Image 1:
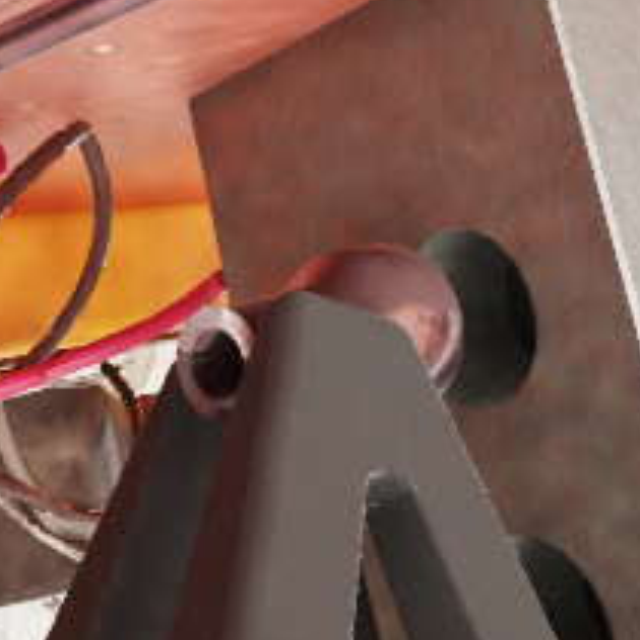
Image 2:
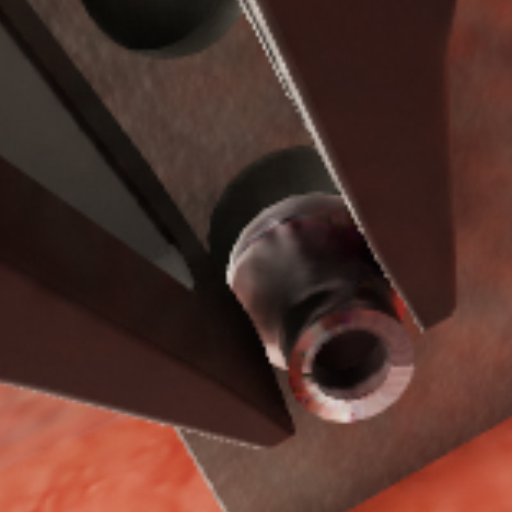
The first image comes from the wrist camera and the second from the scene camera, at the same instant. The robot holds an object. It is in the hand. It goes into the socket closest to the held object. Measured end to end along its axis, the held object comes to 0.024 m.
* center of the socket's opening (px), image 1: [467, 319]
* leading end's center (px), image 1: [404, 324]
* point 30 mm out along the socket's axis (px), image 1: [215, 371]
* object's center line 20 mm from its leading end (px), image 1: [257, 355]
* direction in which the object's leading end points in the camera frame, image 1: [0.69, 0.01, 0.72]
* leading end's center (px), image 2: [307, 267]
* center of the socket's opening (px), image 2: [293, 231]
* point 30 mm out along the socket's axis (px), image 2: [399, 311]
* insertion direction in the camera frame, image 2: [-0.24, -0.37, 0.90]
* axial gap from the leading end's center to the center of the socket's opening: 9.5 mm
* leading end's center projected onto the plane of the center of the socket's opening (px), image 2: [281, 245]
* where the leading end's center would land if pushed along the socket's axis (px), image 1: [477, 309]
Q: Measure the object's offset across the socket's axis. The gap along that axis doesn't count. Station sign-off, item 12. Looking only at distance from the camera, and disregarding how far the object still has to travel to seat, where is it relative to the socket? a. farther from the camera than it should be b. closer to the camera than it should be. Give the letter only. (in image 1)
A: b
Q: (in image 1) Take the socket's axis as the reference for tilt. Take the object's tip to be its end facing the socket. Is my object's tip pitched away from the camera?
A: Yes.
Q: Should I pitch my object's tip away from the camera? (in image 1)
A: No.
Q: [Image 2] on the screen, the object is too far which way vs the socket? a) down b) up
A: a
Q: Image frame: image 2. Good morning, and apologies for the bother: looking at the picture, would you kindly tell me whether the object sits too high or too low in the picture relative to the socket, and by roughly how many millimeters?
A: Too low, by 1.4 mm
